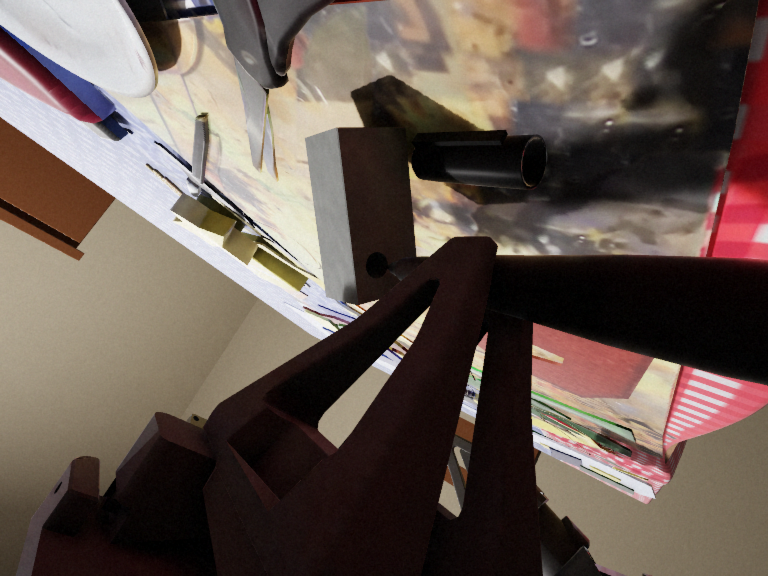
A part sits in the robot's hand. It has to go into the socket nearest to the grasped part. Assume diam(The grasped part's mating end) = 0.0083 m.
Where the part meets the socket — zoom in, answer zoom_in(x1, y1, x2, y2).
zoom_in(350, 230, 450, 330)
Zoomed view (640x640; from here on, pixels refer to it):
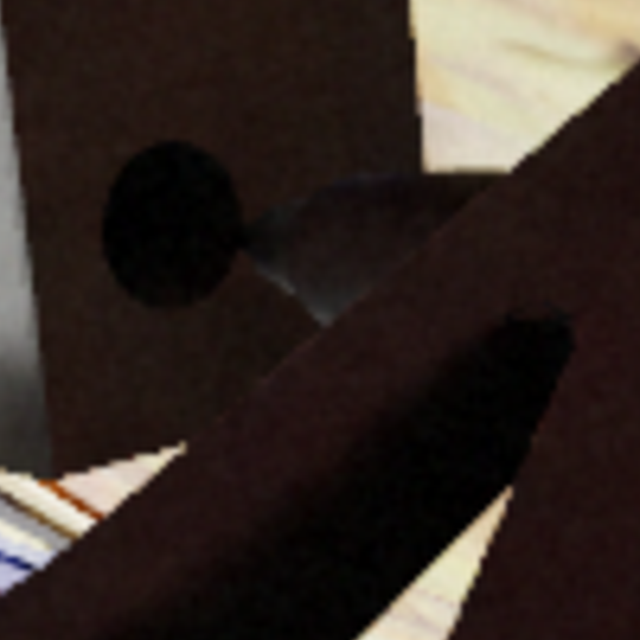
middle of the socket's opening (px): (172, 226)
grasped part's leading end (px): (241, 236)
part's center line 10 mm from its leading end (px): (337, 250)
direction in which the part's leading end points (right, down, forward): [-0.49, -0.11, 0.87]
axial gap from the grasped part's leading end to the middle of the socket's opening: 2.3 mm
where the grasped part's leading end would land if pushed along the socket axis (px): (216, 233)

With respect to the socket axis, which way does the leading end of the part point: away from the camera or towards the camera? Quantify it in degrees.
away, 7 degrees

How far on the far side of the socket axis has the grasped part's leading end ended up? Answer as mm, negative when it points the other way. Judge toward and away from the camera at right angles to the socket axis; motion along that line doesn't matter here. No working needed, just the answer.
3.0
